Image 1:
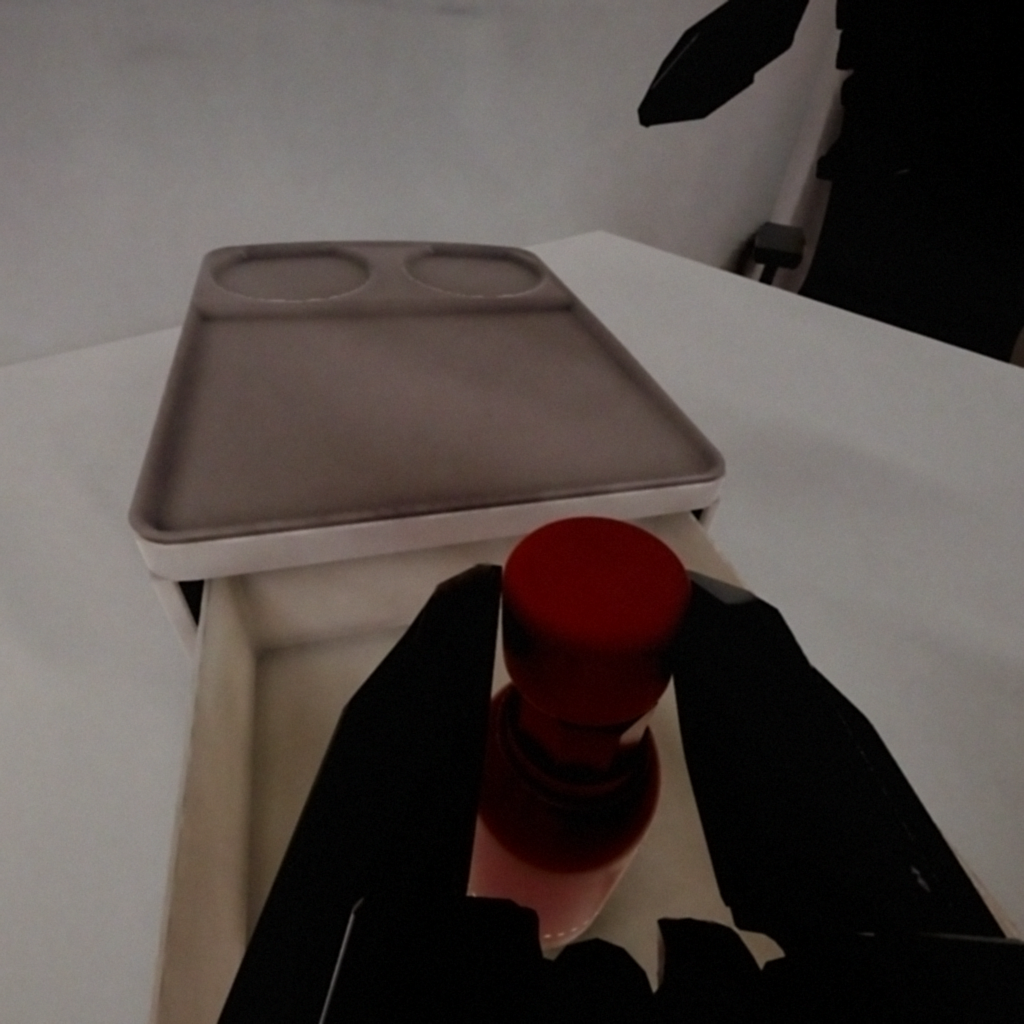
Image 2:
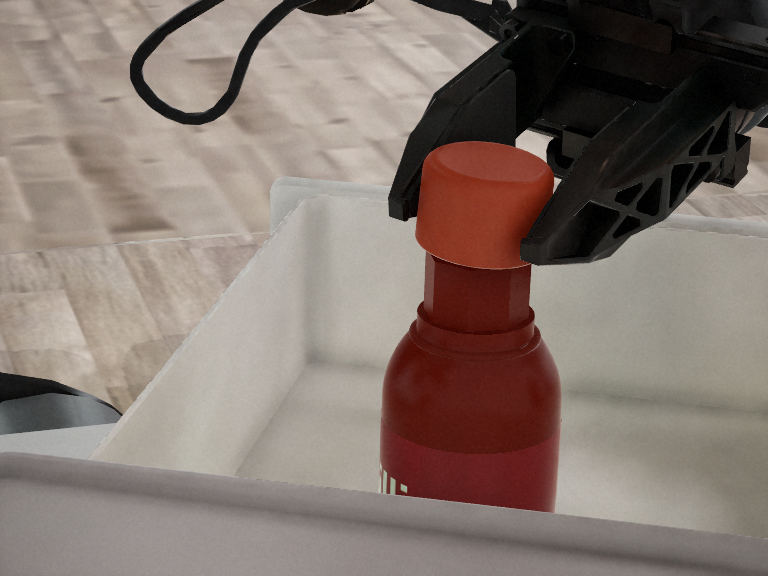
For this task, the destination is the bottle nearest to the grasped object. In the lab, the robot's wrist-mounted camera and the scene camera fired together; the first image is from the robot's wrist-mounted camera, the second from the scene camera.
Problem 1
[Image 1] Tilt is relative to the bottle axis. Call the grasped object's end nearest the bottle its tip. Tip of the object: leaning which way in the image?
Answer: Right

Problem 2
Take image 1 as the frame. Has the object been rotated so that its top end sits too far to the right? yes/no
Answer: no

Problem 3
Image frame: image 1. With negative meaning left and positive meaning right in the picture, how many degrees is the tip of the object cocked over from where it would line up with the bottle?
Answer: 5.0°

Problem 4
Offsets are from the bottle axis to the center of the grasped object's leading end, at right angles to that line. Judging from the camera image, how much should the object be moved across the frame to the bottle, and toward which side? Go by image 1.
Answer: 2.0 mm toward the right

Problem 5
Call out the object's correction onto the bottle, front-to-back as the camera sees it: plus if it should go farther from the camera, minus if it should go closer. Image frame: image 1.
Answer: -1.5 mm
